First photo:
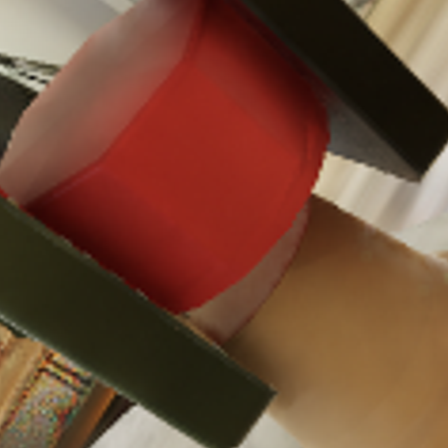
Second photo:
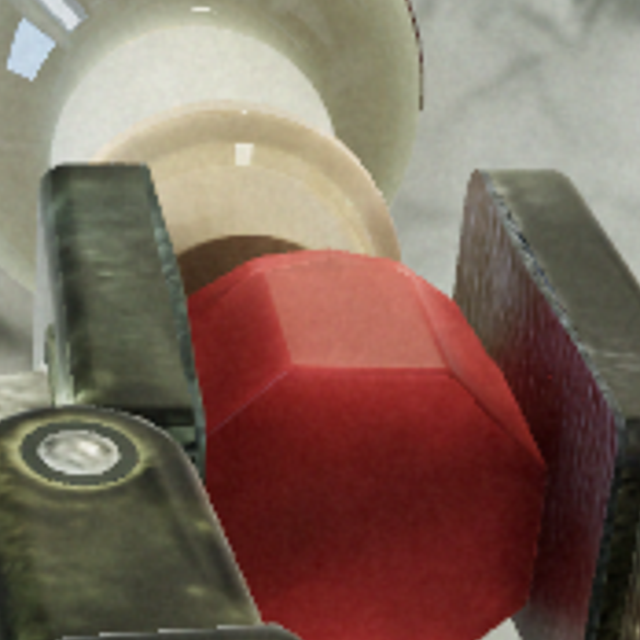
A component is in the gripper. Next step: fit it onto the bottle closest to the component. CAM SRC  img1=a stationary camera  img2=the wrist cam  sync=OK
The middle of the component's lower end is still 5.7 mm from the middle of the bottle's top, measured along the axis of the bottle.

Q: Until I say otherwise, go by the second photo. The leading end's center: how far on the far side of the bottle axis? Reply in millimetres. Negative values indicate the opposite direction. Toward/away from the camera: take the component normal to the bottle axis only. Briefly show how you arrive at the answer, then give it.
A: The second photo: leading end at [310, 413], bottle at [246, 362]
The first photo: leading end at [224, 198], bottle at [245, 266]
Let g be the gap along the axis, d the offset away from the second photo's camera, and s the offset to the right in the second photo
s ≈ 3.0 mm
In the second photo it looks 4.3 mm out along the axis: 0.32 g + 0.95 d - 0.03 s = 4.3
In the first photo it looks 4.9 mm out along the axis: 0.94 g - 0.31 d + 0.12 s = 4.9
Solving: g = 5.7 mm, d = 2.7 mm
Final answer: 2.7

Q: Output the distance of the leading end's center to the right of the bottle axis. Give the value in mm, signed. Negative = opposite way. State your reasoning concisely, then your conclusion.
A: Leading end at [310, 413], bottle at [246, 362]
Gap along the axis ≈ 5.7 mm
Pushed straight on, it lands at [300, 385]
Its miss has a component of 45.5 px to the right
Scale that way ≈ 15.01 px/mm
Offset = 45.5 / 15.01 = 3.0 mm
Final answer: 3.0

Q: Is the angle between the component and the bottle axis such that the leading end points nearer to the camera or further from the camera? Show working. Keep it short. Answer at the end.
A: If it were straight, the component would be seen about 20° from end-on
It's seen about 32° from end-on
Its rear end leans 32 - 20 = 12° further from the camera, so its leading end points nearer to the camera
Final answer: Nearer
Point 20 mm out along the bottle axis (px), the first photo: [57, 138]
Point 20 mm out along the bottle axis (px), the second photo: [275, 467]
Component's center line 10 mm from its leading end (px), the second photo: [336, 495]
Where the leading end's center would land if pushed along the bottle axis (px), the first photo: [274, 233]

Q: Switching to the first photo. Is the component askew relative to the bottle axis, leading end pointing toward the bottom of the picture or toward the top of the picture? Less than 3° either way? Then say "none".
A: Down

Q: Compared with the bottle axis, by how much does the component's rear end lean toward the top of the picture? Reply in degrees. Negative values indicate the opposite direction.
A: 4
